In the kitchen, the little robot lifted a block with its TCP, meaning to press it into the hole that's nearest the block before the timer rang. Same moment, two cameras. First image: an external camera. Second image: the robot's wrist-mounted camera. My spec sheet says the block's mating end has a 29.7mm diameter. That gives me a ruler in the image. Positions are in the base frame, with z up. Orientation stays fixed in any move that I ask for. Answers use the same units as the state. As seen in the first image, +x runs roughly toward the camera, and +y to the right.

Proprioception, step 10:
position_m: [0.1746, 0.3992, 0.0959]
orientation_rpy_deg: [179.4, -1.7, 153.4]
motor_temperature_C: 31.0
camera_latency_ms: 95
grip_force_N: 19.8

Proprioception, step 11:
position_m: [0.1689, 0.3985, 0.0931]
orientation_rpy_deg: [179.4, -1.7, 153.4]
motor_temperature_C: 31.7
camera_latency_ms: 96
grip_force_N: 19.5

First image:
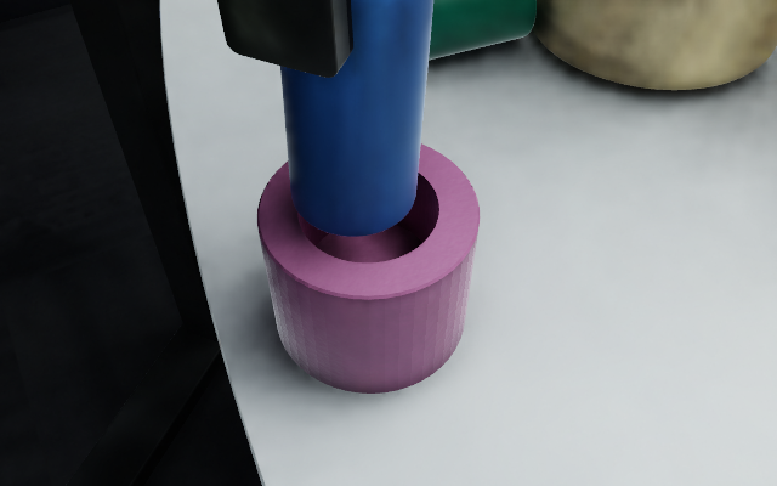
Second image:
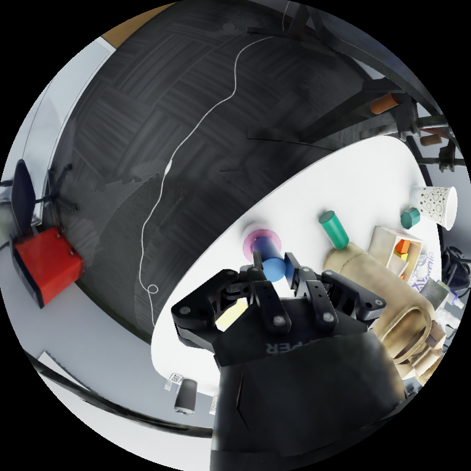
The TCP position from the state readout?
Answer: [0.1689, 0.3985, 0.0931]
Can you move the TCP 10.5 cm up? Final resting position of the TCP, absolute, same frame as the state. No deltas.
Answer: [0.1689, 0.3985, 0.1981]
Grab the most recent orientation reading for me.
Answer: [179.4, -1.7, 153.4]
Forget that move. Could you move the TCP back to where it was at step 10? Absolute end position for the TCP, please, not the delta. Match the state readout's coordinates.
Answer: [0.1746, 0.3992, 0.0959]
